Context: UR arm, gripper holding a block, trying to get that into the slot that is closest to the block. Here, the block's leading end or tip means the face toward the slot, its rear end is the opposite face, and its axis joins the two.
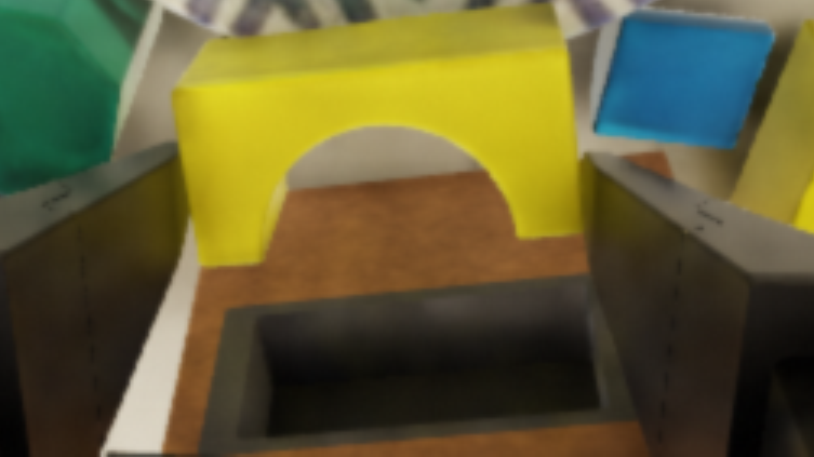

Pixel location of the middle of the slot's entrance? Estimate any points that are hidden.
(418, 358)
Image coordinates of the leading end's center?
(393, 215)
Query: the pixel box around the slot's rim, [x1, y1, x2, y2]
[236, 284, 612, 440]
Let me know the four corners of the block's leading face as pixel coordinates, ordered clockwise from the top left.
(229, 196), (569, 165), (588, 238), (199, 271)
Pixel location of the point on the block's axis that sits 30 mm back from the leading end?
(370, 43)
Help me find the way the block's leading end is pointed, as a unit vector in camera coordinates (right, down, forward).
[0.14, 0.96, 0.23]
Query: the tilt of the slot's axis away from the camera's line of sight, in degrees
48.0°
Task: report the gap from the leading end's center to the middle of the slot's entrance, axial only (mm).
30.4 mm
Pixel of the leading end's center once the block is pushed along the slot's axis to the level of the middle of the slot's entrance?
(417, 356)
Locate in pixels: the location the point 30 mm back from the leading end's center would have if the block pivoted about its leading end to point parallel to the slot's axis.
(367, 59)
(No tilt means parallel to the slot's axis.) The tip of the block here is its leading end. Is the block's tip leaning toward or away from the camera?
It's leaning toward the camera.
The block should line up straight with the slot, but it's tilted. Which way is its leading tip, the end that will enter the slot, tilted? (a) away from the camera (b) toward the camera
b
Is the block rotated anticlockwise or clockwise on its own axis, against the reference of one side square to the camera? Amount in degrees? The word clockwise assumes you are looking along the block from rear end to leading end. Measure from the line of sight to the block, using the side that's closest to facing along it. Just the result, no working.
Clockwise, 5.2°
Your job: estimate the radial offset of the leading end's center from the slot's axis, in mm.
0.7 mm
